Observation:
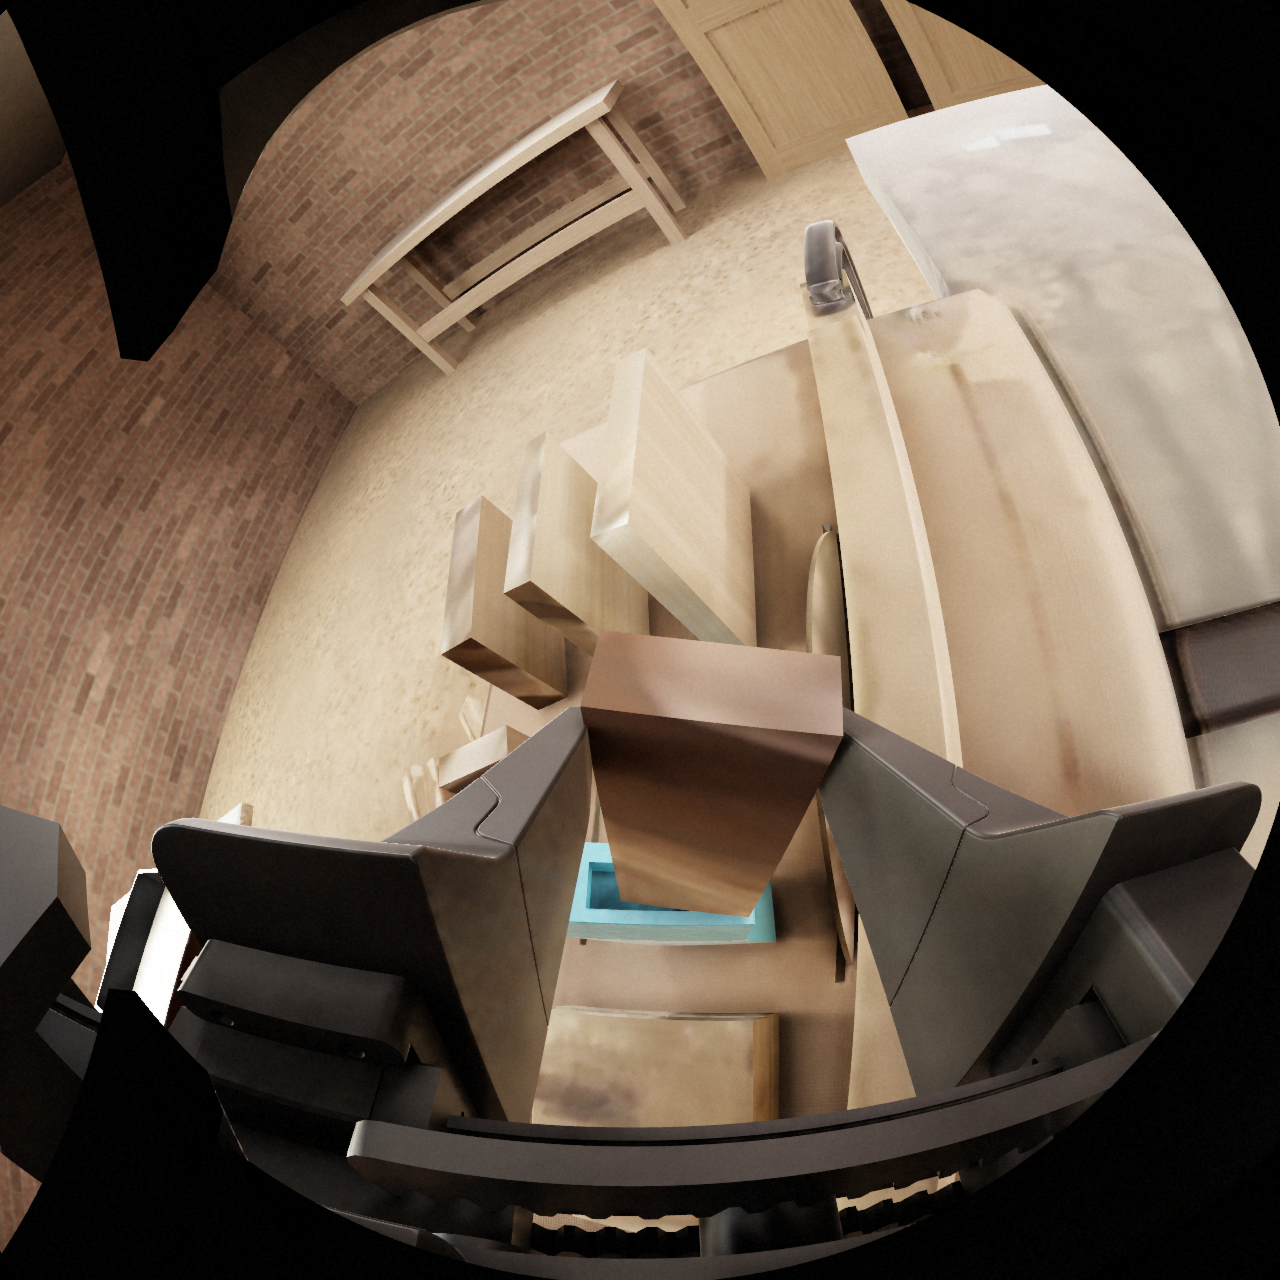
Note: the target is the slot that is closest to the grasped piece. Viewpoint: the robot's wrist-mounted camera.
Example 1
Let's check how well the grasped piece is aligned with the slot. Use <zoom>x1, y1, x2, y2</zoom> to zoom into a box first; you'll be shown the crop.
<zoom>520, 620, 840, 940</zoom>
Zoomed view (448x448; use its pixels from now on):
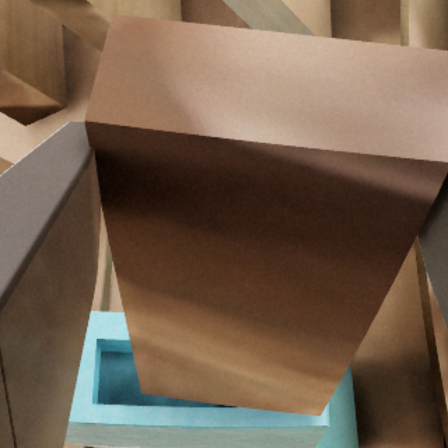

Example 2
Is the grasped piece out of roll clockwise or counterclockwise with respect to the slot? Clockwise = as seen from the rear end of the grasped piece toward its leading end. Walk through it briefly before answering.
Across its leading end, its midline runs from x=147, y=361 to x=323, y=384
Matched to the slot, that would run from x=146, y=372 to x=324, y=373
So it's rolled about 7° clockwise
Final answer: clockwise

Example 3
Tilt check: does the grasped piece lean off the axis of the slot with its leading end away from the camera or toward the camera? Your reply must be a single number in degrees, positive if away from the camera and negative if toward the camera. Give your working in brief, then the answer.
If it were straight, the grasped piece would be seen about 16° from end-on
It's seen about 16° from end-on
Its rear end leans 16 - 16 = 0°
Final answer: 0

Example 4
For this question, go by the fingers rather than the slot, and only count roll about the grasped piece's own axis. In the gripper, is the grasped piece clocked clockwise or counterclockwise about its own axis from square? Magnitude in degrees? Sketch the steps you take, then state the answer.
Across its leading end, its midline runs from x=147, y=361 to x=323, y=384
Square in the fingers, that would run from x=146, y=375 to x=323, y=370
So it's rolled about 10° clockwise
Final answer: 10° clockwise
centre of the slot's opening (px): x=182, y=373
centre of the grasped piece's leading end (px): x=235, y=374
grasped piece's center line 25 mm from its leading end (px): x=240, y=341
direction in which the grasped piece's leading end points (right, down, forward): [0.03, 0.63, 0.77]
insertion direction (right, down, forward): [0.03, 0.63, 0.78]
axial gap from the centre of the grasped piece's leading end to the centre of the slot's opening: 4.8 mm
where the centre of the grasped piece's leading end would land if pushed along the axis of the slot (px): x=234, y=379
